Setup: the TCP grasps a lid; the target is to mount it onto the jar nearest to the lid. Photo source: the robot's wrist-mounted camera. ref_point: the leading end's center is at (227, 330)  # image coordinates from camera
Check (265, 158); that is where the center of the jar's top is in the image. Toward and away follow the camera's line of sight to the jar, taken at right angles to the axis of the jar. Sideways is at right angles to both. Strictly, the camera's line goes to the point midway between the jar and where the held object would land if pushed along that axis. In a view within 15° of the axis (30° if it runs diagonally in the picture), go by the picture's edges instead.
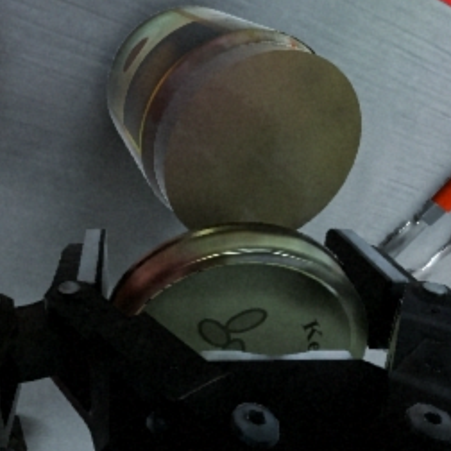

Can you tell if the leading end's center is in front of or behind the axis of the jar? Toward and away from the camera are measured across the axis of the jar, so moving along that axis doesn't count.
behind

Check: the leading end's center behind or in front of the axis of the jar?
behind

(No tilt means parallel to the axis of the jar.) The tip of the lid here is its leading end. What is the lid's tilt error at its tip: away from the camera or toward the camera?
The tip is off by 8° away from the camera.

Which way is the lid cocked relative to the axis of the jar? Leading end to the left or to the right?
right

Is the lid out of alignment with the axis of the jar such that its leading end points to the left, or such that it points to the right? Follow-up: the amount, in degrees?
right, 8°

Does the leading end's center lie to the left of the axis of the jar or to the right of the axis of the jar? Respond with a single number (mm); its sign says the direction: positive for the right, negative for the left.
-41.4

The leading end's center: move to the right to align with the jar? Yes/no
yes

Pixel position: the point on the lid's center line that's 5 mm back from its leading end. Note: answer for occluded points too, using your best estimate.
(231, 342)

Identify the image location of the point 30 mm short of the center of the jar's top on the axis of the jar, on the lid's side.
(317, 203)

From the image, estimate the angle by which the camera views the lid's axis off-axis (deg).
44°

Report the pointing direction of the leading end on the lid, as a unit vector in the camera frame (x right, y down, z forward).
[-0.02, -0.48, 0.87]

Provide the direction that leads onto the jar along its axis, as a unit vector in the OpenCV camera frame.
[-0.22, -0.49, 0.84]

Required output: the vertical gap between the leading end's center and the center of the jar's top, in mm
31.0 mm

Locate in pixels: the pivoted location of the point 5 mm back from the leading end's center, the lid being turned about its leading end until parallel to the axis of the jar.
(234, 342)

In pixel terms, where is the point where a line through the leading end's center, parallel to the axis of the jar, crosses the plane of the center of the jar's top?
(193, 269)
